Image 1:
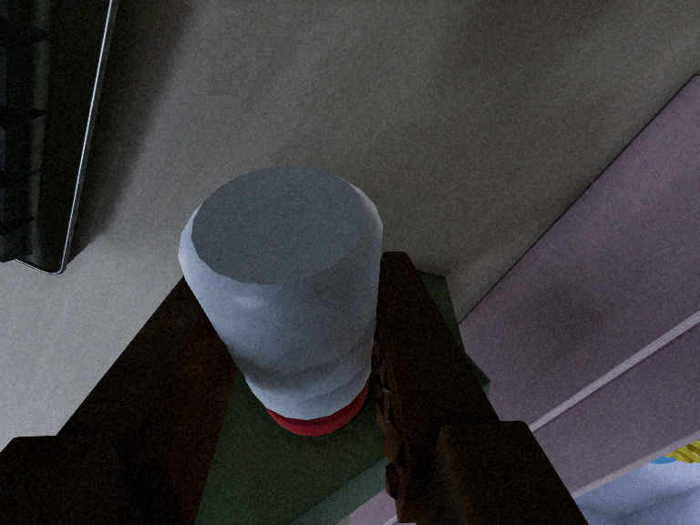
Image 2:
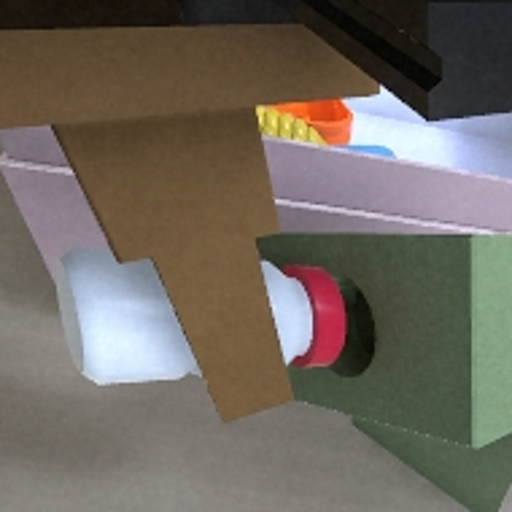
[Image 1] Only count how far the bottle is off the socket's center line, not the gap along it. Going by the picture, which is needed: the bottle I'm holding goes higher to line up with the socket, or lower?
higher

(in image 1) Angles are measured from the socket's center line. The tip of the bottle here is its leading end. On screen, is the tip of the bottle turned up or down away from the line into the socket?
down

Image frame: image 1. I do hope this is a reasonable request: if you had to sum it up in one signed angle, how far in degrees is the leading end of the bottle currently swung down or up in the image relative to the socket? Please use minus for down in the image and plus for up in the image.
-1.6°

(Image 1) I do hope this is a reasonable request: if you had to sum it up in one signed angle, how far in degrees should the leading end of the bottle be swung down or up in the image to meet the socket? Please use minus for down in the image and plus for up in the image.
+1.6°

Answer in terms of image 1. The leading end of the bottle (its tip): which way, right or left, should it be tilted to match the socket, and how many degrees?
Right, 11.6°

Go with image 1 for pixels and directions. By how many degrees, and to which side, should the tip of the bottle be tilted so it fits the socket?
11.6° to the right

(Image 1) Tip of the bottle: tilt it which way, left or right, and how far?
11.6° to the right
